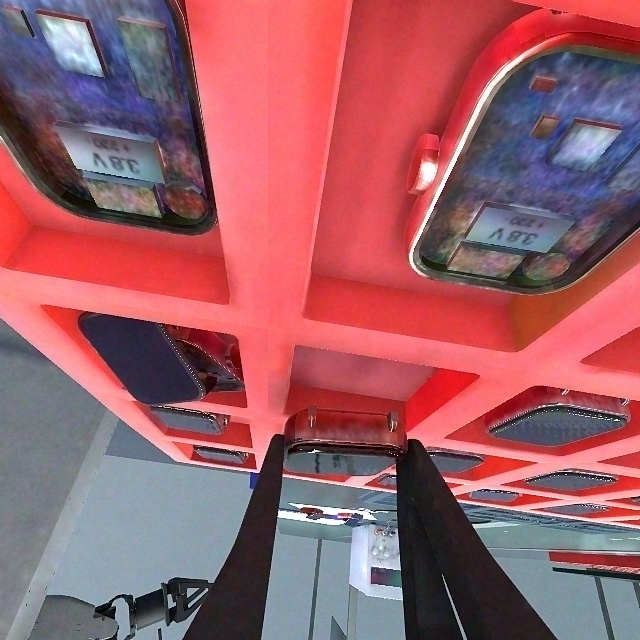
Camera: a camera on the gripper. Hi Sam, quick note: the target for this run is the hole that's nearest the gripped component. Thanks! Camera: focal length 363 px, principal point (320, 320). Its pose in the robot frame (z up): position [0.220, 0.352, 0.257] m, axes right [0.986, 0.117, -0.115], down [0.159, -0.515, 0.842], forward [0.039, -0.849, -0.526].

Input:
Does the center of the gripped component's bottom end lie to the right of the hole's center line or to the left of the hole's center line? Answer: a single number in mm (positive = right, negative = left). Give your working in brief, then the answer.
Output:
Leading end at (337, 424), hole at (362, 399)
Gap along the axis ≈ 11.4 mm
Pushed straight in, it lands at (340, 392)
Its miss has a component of 22.0 px left
Scale that way ≈ 2.84 px/mm
Offset = 22.0 / 2.84 = 7.7 mm
=> -7.7
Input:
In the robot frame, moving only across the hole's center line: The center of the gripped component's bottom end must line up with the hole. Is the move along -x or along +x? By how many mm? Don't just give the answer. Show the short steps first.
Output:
Move right ≈ 7.7 mm, along [0.99, 0.16, 0.00]
Move to the far side ≈ 5.2 mm, along [0.16, -0.99, 0.00]
x: 7.7 × 0.99 + 5.2 × 0.16 = 8.5 mm
=> 8.5 mm +x
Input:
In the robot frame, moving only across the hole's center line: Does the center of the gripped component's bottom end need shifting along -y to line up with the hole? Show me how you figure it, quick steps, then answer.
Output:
Move right ≈ 7.7 mm, along [0.99, 0.16, 0.00]
Move to the far side ≈ 5.2 mm, along [0.16, -0.99, 0.00]
y: 7.7 × 0.16 + 5.2 × -0.99 = -3.9 mm
=> Yes
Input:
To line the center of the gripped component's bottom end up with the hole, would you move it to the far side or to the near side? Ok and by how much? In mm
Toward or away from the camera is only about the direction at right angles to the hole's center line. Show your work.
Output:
Leading end at (337, 424), hole at (362, 399)
Gap along the axis ≈ 11.4 mm
Pushed straight in, it lands at (340, 392)
Its miss has a component of 5.3 px to the near side
Scale that way ≈ 1.02 px/mm
Offset = 5.3 / 1.02 = 5.2 mm
=> 5.2 mm to the far side
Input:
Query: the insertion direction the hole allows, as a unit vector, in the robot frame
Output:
[0.00, 0.00, -1.00]
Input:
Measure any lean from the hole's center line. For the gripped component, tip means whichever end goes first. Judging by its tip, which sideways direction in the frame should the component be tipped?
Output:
Right
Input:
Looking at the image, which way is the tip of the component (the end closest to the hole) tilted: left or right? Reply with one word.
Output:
left
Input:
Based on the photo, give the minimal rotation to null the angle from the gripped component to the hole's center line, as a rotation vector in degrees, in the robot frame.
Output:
[1, -5, 0]
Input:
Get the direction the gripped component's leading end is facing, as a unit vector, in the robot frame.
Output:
[-0.08, -0.02, -1.00]
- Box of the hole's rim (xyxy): [282, 344, 484, 433]
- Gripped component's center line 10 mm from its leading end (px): (337, 456)
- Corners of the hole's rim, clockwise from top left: (290, 344), (484, 375), (407, 433), (282, 414)
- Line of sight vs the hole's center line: 70 degrees
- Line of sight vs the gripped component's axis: 73 degrees
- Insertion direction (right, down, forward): [0.12, -0.84, 0.53]
